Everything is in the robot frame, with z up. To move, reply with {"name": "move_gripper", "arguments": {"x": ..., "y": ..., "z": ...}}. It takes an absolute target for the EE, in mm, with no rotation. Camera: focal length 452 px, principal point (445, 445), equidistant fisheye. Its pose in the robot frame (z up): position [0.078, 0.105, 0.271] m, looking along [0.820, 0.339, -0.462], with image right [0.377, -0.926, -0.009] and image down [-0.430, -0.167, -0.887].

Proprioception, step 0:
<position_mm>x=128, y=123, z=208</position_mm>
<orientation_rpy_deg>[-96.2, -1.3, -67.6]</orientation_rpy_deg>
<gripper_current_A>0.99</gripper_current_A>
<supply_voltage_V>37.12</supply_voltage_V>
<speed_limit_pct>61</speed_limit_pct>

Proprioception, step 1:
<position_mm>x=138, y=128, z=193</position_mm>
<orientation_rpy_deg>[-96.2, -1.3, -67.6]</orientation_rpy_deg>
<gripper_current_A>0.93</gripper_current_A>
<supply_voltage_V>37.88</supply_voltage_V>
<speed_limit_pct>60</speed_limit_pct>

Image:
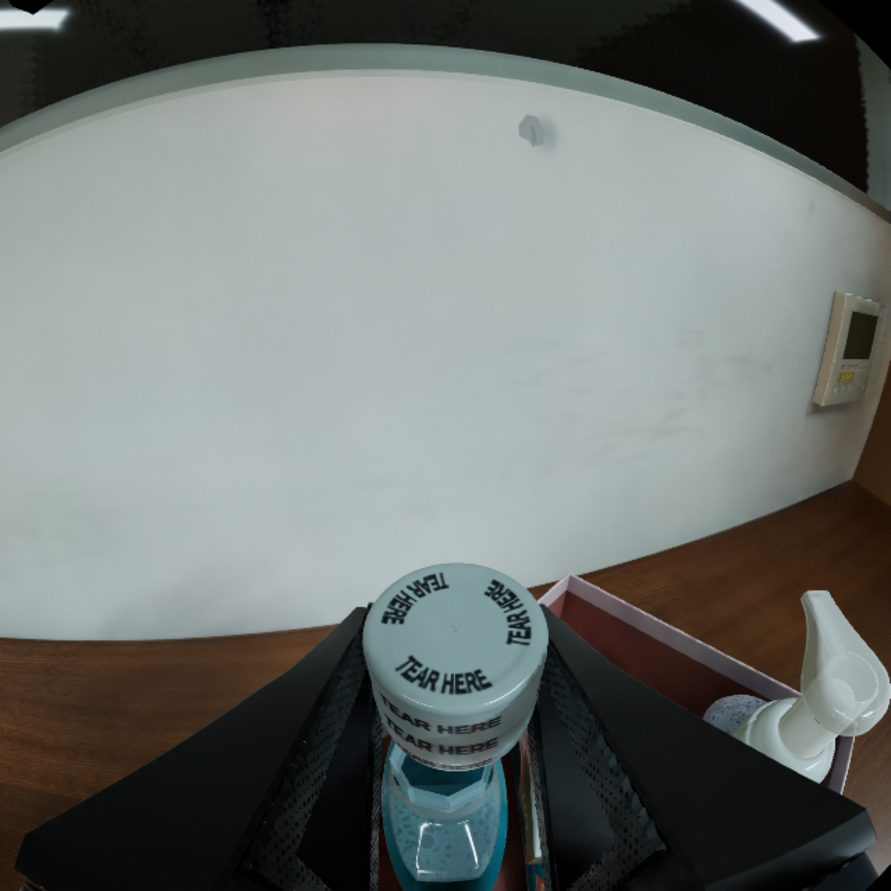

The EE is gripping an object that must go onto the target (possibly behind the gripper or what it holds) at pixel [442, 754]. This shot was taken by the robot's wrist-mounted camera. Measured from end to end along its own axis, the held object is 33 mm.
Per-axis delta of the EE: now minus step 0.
x=10, y=5, z=-15
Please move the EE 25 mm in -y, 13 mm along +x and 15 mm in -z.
{"name": "move_gripper", "arguments": {"x": 151, "y": 103, "z": 178}}
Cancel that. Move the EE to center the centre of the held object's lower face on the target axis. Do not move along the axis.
{"name": "move_gripper", "arguments": {"x": 134, "y": 130, "z": 193}}
